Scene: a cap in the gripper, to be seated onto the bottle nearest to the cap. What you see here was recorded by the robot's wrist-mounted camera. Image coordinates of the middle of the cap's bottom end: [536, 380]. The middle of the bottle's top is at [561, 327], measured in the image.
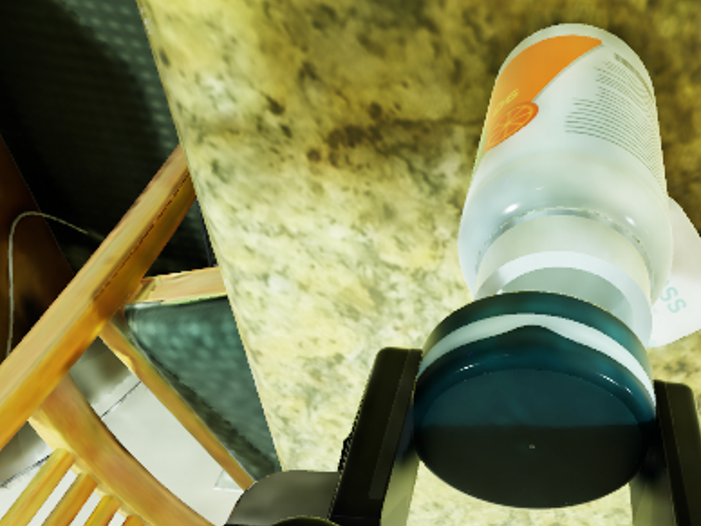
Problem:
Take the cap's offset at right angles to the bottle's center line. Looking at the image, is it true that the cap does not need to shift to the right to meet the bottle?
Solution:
No
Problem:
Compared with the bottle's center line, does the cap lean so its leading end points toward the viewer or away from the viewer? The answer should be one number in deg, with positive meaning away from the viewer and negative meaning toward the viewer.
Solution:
-0.1
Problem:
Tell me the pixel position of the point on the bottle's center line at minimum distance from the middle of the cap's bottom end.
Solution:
[554, 417]
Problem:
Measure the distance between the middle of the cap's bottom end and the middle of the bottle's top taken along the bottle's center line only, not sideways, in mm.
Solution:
25.1 mm
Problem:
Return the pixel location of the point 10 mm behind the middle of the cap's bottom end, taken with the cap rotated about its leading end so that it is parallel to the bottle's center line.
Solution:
[532, 424]
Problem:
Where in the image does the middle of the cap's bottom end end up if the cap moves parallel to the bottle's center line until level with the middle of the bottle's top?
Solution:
[545, 290]
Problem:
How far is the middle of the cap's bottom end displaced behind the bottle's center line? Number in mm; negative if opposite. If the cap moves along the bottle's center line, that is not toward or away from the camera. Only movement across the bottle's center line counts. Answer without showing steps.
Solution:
-9.5
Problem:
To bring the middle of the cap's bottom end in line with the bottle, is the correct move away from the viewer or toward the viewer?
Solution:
Away
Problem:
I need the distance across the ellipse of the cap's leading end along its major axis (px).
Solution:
234 px
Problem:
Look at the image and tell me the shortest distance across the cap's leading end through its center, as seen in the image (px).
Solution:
161 px
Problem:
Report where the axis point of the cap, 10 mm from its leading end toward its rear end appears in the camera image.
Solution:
[533, 424]
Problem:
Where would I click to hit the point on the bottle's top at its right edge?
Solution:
[651, 336]
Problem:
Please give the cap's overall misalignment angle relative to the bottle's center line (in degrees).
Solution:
1.3 deg
